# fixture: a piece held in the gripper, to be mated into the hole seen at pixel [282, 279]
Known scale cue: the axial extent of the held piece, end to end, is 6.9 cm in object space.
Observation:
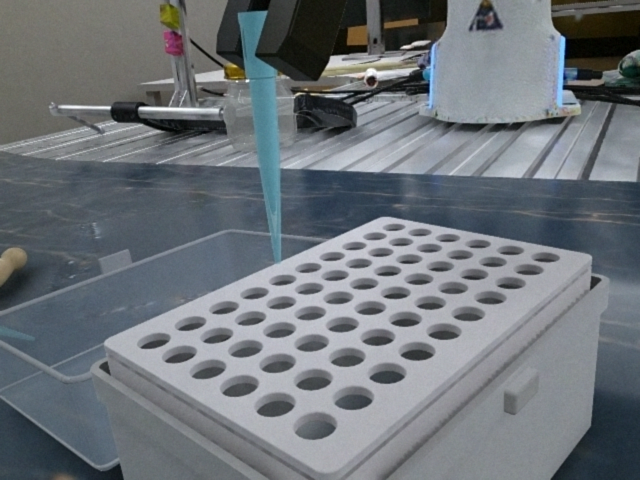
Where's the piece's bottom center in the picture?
(278, 263)

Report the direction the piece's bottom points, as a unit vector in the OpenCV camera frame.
[0.06, 0.94, 0.33]

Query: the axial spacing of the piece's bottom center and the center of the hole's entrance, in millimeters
2

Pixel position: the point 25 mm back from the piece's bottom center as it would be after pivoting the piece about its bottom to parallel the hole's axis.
(268, 180)

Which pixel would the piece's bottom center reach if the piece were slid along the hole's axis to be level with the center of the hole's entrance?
(278, 270)

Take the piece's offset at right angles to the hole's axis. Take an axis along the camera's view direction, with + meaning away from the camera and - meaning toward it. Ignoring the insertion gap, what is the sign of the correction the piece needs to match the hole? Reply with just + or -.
-

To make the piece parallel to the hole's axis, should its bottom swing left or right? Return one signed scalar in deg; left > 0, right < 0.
-1
